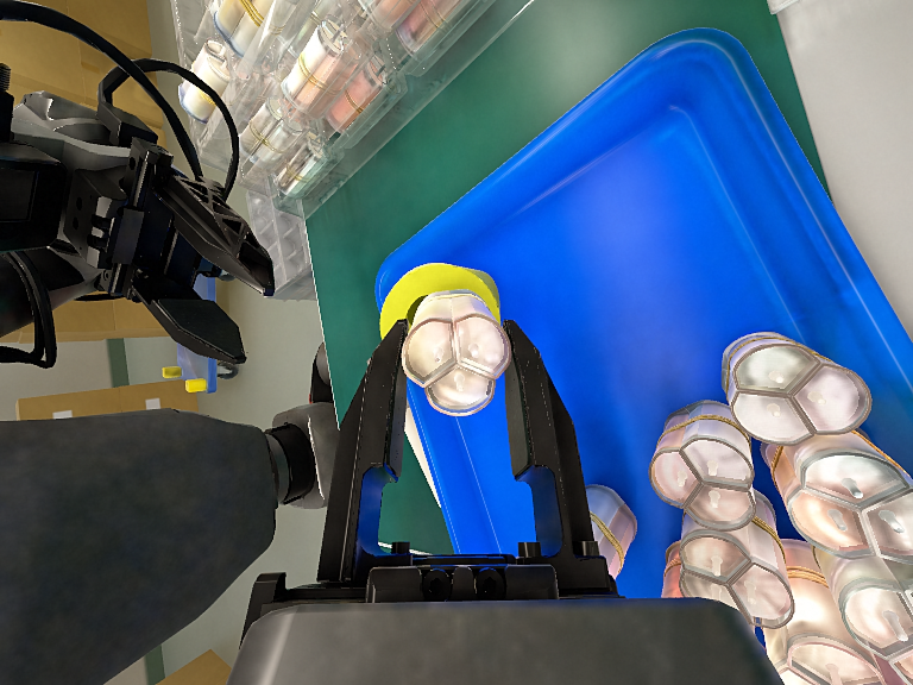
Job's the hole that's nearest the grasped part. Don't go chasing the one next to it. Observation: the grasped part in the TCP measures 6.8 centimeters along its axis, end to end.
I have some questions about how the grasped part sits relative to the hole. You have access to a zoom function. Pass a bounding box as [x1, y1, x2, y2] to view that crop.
[390, 240, 540, 390]
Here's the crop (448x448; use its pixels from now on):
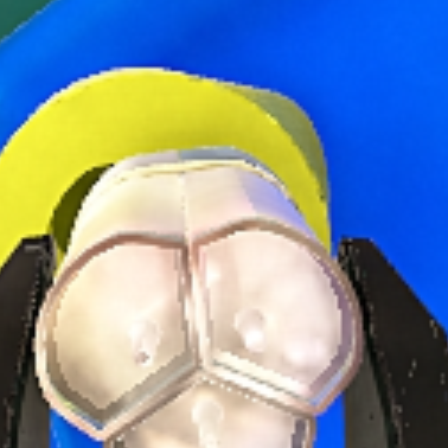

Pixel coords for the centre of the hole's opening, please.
(153, 258)

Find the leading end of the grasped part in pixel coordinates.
(189, 256)

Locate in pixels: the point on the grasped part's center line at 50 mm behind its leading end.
(198, 335)

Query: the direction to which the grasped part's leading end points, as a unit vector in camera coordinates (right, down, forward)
[-0.03, -0.23, 0.97]

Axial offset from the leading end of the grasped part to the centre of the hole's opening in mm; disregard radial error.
Unclear from nearly end-on: roughly 4 to 24 mm. A look from the side would help.

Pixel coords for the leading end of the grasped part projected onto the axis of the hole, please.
(159, 279)

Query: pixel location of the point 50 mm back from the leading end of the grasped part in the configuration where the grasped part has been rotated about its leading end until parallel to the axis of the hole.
(227, 338)

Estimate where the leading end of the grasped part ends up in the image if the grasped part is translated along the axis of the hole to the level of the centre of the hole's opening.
(181, 237)

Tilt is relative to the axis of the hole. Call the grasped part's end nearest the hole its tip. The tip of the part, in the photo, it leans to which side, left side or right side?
right

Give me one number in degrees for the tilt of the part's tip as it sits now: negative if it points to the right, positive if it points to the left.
-3.9°

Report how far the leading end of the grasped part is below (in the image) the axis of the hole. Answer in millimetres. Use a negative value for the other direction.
-3.7

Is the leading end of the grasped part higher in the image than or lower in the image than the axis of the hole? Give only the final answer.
higher

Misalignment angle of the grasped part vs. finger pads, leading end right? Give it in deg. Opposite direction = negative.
-0.4

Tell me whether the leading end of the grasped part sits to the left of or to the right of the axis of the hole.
right

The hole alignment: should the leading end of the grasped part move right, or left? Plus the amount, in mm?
left, 4.9 mm
